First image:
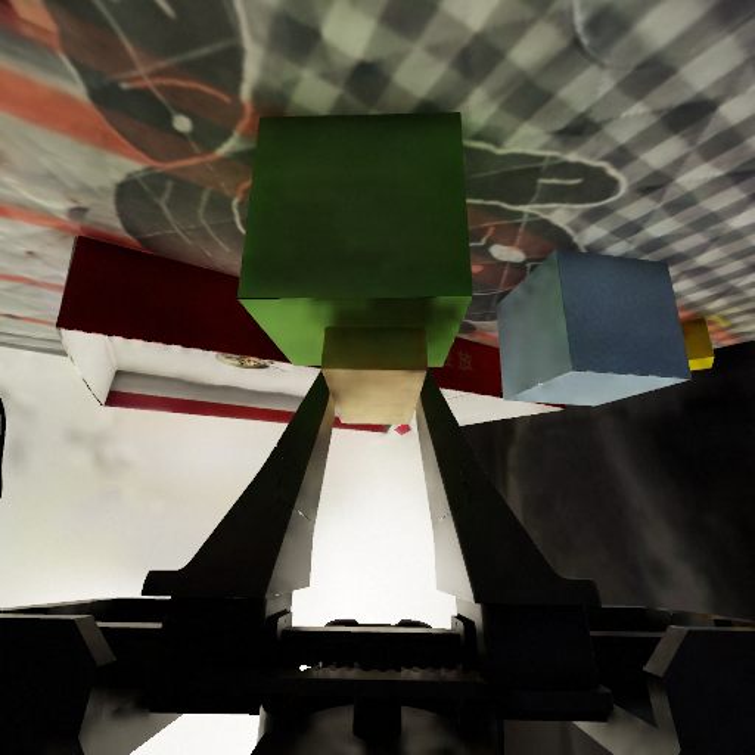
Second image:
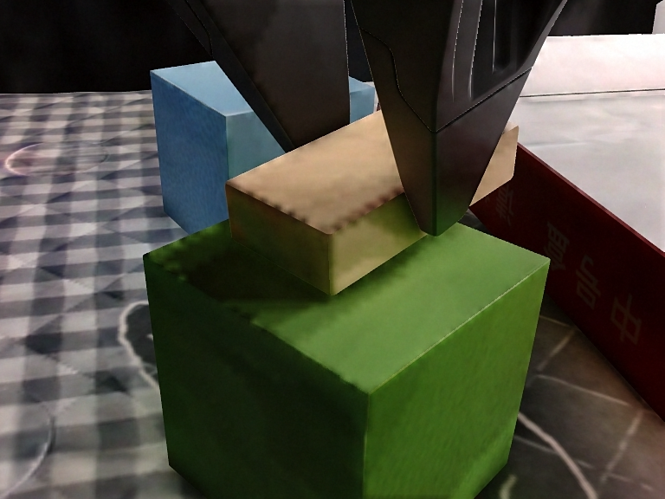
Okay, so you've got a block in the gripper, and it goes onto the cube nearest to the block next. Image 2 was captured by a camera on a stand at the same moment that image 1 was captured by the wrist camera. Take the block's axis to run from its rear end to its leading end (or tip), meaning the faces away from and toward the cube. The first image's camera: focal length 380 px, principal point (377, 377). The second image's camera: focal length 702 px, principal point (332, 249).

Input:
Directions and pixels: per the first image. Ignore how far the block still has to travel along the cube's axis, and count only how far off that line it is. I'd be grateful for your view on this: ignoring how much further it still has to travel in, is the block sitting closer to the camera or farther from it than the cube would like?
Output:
farther
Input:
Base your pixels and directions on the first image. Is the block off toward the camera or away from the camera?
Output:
away from the camera
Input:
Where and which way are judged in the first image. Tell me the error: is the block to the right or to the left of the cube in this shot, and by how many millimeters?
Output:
To the right, 4.9 millimeters
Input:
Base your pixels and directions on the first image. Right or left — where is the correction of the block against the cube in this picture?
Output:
Left
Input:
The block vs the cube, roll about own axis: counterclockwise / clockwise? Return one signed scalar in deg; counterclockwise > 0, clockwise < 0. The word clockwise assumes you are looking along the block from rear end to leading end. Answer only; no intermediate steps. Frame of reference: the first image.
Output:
-2
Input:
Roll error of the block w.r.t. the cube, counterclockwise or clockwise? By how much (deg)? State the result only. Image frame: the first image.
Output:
clockwise, 2°
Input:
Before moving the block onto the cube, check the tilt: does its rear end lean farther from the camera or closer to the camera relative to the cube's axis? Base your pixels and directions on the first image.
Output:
closer
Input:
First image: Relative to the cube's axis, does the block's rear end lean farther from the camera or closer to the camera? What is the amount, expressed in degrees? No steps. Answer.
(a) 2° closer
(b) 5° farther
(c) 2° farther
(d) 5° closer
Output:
d
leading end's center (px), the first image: (375, 366)
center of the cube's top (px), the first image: (362, 340)
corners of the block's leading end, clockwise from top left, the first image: (323, 325), (426, 326), (410, 393), (342, 392)
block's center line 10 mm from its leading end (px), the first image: (375, 392)
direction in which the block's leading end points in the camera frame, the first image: [0.02, -0.93, 0.36]
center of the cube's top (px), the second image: (349, 255)
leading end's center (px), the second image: (380, 207)
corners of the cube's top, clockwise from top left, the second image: (139, 253), (337, 171), (553, 257), (368, 396)
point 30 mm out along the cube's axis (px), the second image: (356, 115)
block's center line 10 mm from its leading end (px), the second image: (380, 167)
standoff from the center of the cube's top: 4.4 mm
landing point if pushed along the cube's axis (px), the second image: (379, 225)
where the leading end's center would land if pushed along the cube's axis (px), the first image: (376, 355)
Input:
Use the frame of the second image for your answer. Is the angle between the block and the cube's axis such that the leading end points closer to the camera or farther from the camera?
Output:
farther
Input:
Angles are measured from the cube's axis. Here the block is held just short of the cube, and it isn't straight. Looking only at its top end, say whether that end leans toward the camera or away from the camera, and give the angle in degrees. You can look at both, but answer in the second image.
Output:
Toward the camera, 4°
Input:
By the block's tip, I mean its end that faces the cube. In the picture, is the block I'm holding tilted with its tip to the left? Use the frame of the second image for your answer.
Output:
No
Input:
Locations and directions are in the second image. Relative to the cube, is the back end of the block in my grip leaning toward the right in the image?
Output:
No
